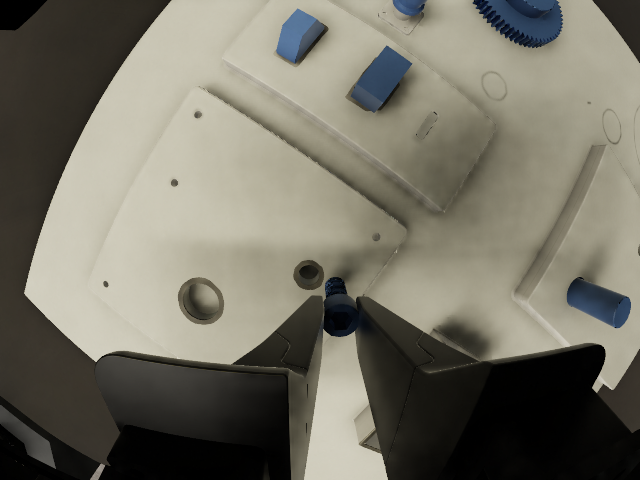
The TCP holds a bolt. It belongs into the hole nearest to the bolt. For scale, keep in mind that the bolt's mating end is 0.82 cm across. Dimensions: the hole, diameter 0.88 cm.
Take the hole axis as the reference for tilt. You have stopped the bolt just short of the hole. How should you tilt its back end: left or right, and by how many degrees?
Right, 1.9°
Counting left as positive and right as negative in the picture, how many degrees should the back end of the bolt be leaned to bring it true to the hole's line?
-1.9°
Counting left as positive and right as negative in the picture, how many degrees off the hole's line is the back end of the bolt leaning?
1.9°
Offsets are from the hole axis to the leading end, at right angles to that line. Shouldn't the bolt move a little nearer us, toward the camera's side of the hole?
Yes
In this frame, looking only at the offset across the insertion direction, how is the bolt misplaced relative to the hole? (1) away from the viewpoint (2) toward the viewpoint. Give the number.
1
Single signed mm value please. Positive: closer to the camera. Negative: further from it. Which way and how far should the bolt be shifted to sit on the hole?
4.9
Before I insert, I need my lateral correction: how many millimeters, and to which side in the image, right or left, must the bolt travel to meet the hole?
9.8 mm, left
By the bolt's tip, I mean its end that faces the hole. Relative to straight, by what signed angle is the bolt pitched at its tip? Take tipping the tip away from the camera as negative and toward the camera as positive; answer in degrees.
+7.5°
